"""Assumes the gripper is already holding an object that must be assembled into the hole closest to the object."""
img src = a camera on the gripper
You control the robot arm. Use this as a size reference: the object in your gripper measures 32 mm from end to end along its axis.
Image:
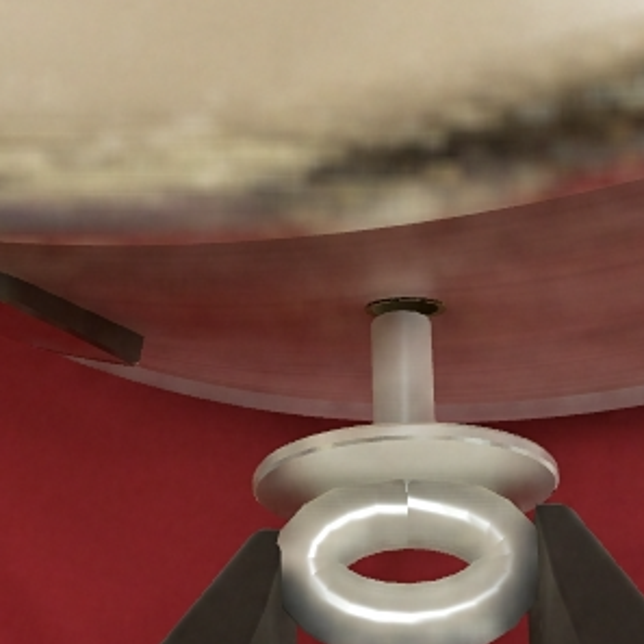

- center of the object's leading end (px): (400, 323)
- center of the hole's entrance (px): (405, 310)
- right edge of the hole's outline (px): (438, 310)
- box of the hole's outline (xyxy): [373, 302, 438, 318]
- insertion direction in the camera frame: [-0.02, -0.98, 0.17]
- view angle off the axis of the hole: 76 deg
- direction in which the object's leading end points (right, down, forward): [-0.04, -0.92, 0.38]
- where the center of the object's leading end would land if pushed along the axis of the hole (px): (400, 301)
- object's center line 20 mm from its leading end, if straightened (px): (405, 536)

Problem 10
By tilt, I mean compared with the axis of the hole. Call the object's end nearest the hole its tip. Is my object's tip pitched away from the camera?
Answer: Yes.

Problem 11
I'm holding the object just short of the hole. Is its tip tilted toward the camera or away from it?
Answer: Away from the camera.

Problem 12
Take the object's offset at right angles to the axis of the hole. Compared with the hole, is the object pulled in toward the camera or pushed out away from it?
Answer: Pulled in

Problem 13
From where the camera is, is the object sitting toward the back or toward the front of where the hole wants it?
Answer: front
